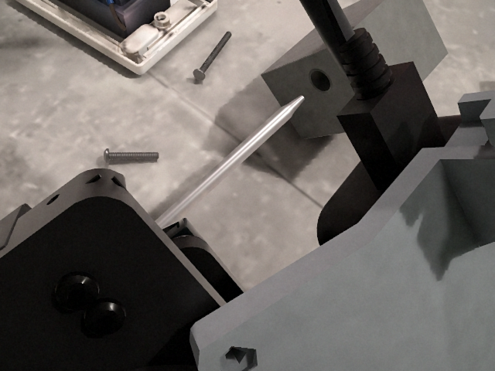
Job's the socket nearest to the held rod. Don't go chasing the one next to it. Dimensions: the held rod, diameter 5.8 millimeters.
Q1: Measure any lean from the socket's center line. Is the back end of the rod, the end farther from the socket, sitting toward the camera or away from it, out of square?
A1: Away from it

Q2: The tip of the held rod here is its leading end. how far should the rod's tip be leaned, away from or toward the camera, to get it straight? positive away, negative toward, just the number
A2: +8°
